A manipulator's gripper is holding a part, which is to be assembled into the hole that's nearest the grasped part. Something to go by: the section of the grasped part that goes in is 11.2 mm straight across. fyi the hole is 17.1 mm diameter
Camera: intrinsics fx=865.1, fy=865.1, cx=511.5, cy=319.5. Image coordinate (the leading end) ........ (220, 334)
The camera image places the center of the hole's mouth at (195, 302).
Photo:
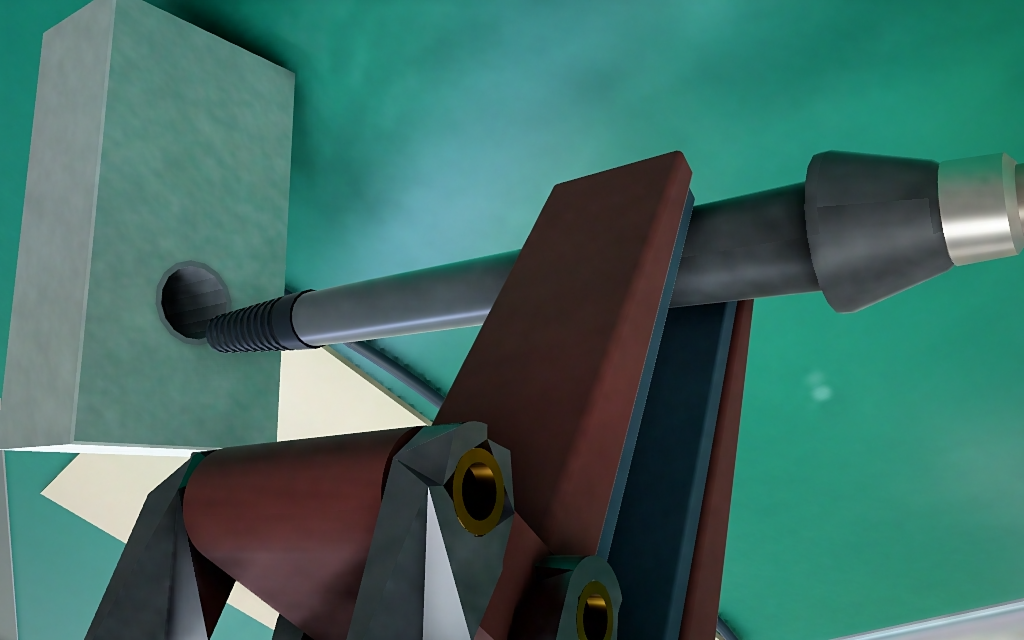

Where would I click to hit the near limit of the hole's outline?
(162, 308)

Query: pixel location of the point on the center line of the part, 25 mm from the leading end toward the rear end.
(294, 322)

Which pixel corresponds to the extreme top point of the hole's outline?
(186, 266)

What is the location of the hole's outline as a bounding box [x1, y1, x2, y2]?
[161, 266, 226, 338]

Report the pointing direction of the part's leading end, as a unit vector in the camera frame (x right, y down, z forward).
[-0.80, 0.11, 0.59]

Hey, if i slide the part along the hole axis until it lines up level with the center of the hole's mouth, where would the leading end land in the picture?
(183, 341)

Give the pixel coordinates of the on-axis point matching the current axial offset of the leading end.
(232, 294)

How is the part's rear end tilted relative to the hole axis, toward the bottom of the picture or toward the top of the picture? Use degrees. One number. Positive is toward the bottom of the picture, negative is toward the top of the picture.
1

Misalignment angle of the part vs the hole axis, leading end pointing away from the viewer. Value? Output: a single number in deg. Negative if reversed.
0

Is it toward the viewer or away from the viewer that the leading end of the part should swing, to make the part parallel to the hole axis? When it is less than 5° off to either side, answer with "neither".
neither

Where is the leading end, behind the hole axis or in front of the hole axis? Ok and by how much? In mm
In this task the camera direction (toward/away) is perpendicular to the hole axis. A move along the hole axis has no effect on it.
5.4 mm in front

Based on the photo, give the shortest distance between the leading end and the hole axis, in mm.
9.8
